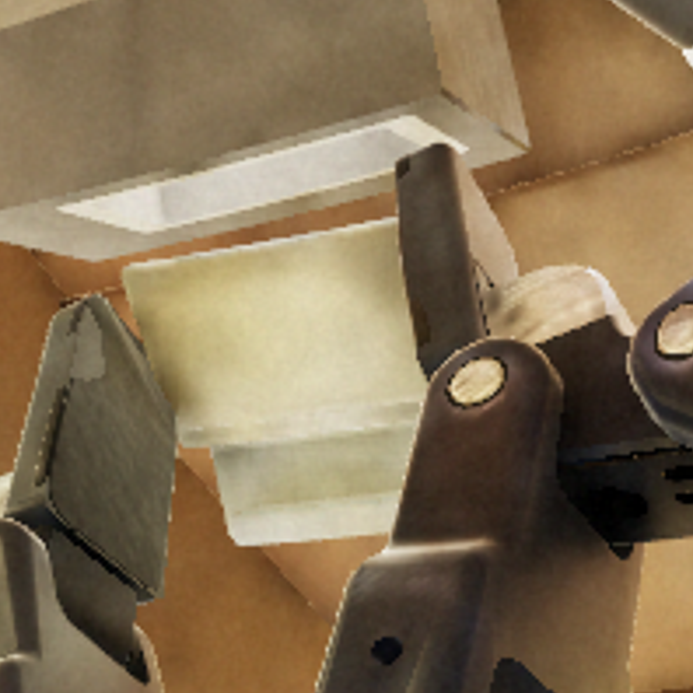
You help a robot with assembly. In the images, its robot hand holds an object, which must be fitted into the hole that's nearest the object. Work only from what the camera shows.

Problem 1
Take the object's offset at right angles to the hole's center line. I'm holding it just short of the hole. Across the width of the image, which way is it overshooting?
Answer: To the right.

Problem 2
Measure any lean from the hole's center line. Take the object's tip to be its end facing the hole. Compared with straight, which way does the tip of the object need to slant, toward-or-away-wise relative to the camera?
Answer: Away from the camera

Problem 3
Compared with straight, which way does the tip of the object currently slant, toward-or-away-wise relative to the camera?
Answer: Toward the camera

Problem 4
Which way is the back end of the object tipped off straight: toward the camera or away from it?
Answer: The back end is tipped away from the camera.

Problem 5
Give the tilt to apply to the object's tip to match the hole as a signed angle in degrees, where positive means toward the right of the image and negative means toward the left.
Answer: +2°

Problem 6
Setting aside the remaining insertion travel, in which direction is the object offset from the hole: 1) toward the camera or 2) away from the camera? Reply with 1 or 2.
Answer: 1

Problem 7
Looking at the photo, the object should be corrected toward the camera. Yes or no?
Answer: No
